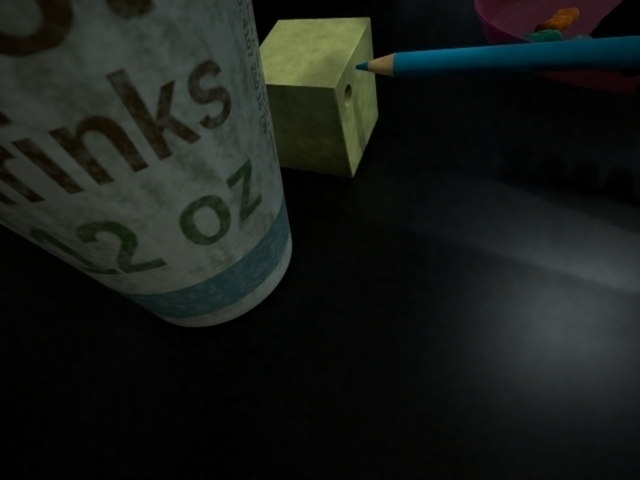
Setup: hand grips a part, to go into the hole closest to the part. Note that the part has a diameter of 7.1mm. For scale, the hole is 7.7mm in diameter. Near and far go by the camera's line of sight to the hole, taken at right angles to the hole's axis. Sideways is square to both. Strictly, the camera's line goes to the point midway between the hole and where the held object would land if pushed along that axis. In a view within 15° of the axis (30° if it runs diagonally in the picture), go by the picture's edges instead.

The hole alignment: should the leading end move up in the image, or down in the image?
Down
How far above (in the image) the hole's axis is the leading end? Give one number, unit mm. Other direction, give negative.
9
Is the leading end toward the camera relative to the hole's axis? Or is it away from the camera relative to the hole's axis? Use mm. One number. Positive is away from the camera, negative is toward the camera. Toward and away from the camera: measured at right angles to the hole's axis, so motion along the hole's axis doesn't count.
-1
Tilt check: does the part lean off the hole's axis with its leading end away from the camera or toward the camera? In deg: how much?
Away, 4°
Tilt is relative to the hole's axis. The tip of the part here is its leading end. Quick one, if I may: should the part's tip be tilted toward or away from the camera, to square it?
Toward
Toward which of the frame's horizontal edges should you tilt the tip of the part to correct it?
Toward the top edge
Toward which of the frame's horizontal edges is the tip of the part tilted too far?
Toward the bottom edge
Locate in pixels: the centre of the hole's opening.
[348, 95]
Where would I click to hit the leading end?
[355, 67]
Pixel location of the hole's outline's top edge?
[348, 83]
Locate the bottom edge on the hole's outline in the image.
[347, 106]
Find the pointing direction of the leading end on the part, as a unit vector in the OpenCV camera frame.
[-0.88, -0.19, 0.44]
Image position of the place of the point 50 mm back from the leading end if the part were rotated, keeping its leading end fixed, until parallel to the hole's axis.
[514, 71]
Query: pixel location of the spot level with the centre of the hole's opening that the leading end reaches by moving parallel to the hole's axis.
[348, 67]
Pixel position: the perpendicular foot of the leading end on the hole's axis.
[354, 95]
